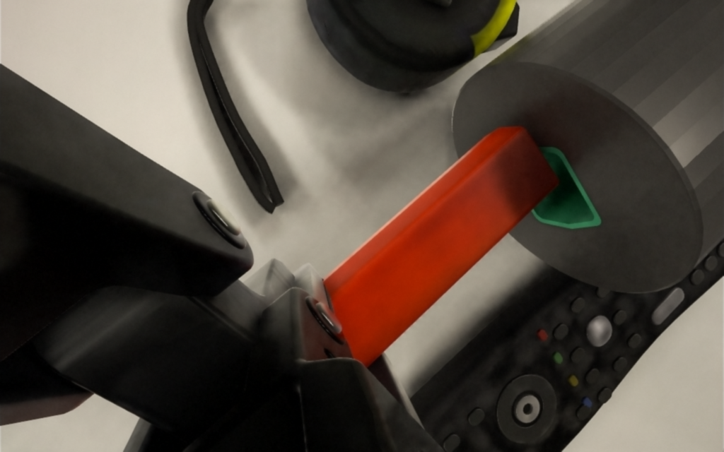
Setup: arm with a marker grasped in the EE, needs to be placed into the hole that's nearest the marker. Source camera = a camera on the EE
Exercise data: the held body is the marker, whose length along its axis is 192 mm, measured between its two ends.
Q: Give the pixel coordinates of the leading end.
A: (520, 158)
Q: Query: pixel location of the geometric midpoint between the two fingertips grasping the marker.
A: (314, 332)
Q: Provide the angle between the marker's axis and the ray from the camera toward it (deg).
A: 57
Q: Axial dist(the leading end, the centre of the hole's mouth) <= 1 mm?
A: No
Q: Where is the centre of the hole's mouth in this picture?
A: (547, 189)
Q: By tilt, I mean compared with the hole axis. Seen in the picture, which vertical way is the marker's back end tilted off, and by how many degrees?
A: Down, 3°
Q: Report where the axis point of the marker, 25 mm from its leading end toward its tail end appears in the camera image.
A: (452, 221)
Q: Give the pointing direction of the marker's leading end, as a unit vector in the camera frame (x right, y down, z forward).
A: [0.74, -0.64, 0.19]
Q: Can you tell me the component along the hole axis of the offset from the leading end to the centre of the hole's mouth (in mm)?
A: 4.9
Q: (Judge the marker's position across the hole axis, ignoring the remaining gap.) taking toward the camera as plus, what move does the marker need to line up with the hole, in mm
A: -8.3 mm
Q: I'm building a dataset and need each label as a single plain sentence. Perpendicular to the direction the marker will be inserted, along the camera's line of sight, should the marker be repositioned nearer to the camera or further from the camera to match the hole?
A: It should be repositioned further from the camera.
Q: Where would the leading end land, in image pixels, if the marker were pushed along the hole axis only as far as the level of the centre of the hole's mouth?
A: (533, 147)
